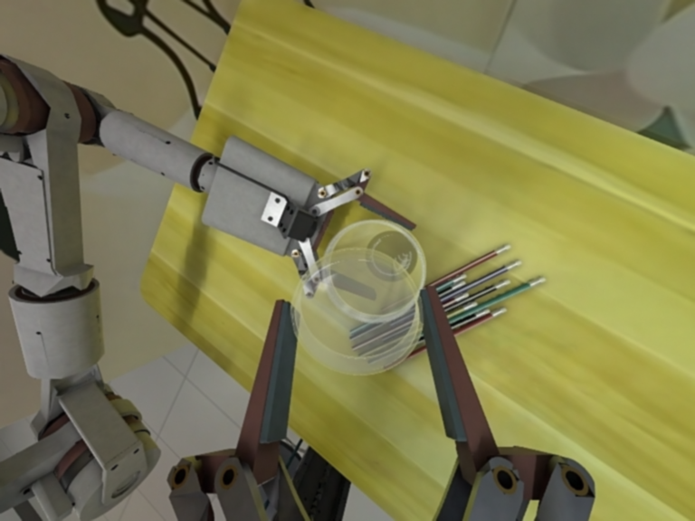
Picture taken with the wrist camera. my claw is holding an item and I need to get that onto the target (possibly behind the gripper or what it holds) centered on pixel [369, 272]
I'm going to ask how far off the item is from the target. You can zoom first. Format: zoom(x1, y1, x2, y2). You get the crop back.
zoom(210, 210, 500, 500)
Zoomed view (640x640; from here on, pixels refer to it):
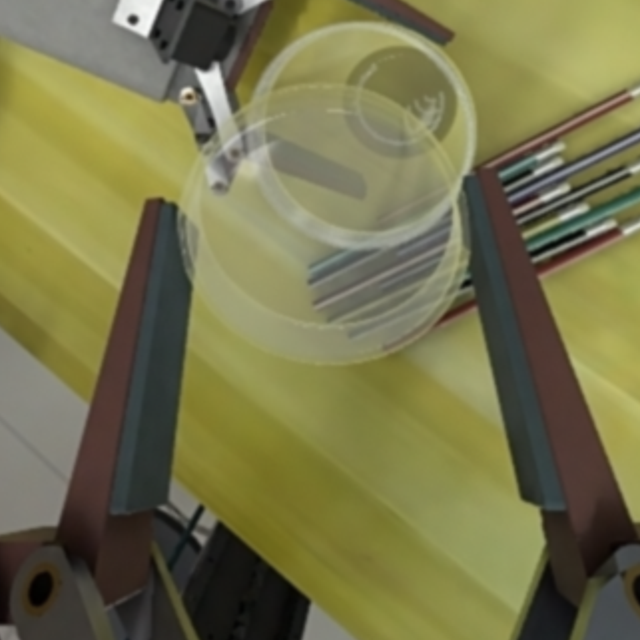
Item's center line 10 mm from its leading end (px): (320, 231)
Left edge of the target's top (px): (243, 134)
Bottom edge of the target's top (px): (351, 251)
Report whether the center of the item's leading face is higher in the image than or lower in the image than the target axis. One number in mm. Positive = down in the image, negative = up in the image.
19.3
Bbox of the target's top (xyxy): [244, 20, 474, 250]
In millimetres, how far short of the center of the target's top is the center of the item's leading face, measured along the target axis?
Can't tell exactly when looking along the axis: roughly 1 to 16 mm. A side view would settle it.
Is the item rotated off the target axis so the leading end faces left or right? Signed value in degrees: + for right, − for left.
-9.5
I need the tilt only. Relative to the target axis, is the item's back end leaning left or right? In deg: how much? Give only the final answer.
9.5° right
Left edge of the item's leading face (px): (193, 213)
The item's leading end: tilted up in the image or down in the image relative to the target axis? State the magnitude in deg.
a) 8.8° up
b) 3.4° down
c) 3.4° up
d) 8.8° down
a
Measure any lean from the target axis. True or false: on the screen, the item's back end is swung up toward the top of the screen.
False
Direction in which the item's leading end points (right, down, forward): [0.10, -0.23, 0.97]
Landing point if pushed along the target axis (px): (332, 202)
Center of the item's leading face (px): (323, 214)
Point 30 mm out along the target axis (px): (329, 155)
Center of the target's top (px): (352, 138)
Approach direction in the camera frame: [0.27, -0.08, 0.96]
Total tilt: 13.0°
